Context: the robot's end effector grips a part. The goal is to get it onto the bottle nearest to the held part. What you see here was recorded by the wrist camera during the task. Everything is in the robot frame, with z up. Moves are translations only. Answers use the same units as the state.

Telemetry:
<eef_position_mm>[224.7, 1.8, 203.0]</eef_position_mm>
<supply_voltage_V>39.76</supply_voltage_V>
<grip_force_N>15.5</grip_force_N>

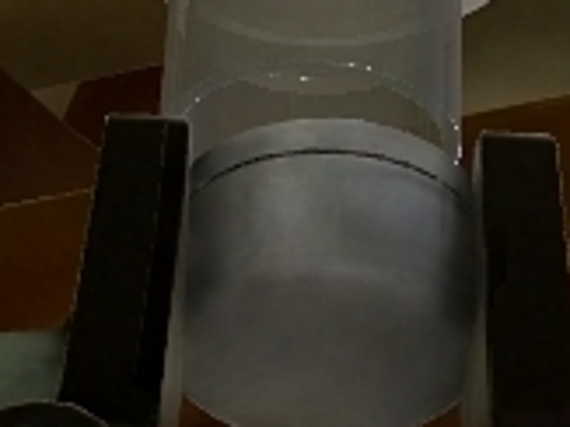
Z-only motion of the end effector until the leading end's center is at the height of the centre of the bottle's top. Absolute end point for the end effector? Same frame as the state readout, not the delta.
[224.7, 1.8, 198.3]
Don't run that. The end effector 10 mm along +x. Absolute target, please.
[234.7, 1.8, 203.0]
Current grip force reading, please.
15.5 N
